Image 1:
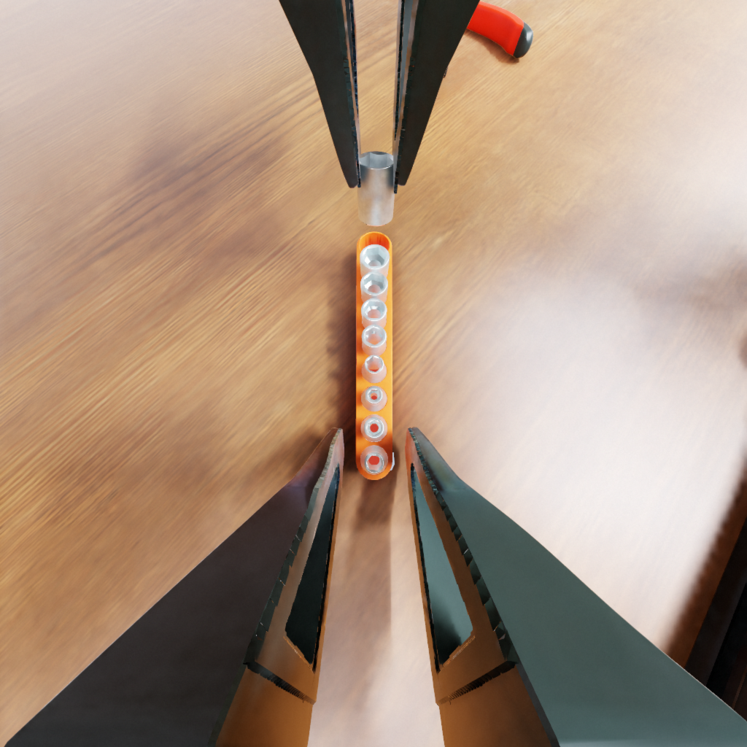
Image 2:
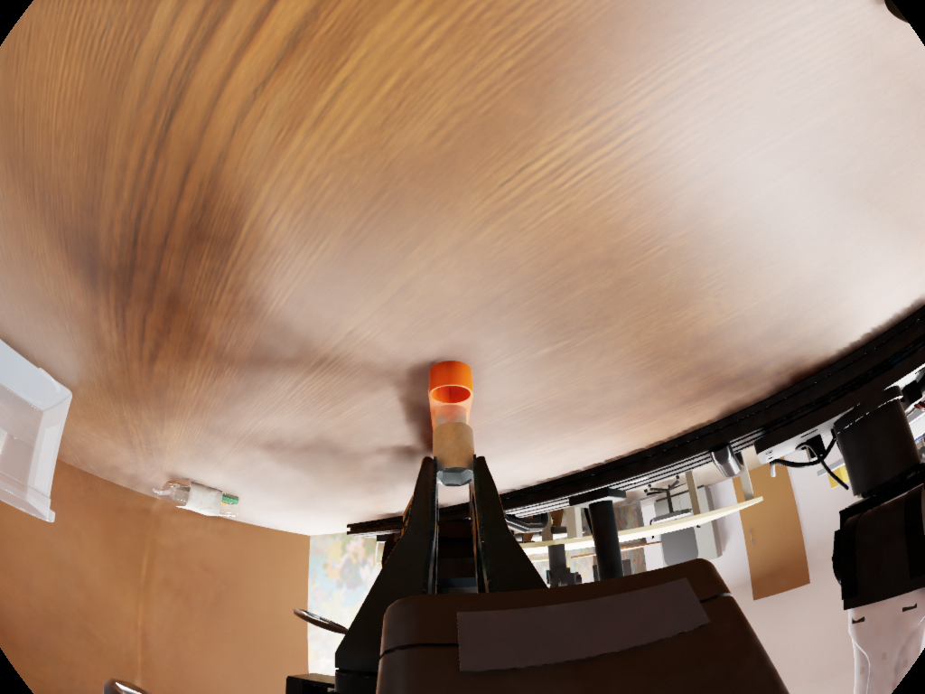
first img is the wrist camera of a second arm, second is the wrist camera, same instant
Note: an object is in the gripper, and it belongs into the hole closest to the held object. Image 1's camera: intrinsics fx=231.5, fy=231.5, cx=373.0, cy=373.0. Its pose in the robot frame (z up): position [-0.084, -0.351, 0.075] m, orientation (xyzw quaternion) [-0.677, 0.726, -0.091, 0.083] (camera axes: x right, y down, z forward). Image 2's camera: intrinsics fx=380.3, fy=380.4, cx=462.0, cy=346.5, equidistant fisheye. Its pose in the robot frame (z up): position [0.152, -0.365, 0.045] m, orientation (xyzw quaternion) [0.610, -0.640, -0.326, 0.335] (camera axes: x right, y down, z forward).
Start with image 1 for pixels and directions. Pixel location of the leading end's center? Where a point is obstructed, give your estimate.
(375, 217)
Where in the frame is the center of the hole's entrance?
(374, 245)
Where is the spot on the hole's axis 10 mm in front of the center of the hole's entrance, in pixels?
(374, 228)
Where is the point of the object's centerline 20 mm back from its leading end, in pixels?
(376, 160)
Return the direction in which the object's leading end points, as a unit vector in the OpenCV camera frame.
[-0.02, 0.48, 0.88]
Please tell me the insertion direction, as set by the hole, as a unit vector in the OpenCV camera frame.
[0.00, 0.24, 0.97]
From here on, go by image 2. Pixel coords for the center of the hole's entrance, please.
(450, 394)
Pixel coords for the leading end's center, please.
(452, 432)
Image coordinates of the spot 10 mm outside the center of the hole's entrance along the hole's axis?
(451, 416)
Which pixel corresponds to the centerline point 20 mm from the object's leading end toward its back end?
(455, 476)
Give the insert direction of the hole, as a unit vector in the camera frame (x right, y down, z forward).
[-0.03, -0.83, 0.56]
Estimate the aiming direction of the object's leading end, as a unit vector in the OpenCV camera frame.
[-0.05, -0.66, 0.75]
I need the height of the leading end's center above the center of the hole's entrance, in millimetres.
16.7 mm
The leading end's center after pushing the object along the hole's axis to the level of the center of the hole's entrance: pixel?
(452, 395)
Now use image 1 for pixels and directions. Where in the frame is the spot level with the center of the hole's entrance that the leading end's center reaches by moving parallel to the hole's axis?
(375, 245)
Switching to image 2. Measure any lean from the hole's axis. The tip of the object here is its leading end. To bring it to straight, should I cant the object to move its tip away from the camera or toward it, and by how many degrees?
Tip toward the camera, 14°
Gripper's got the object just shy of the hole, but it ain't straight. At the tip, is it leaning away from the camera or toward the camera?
Away
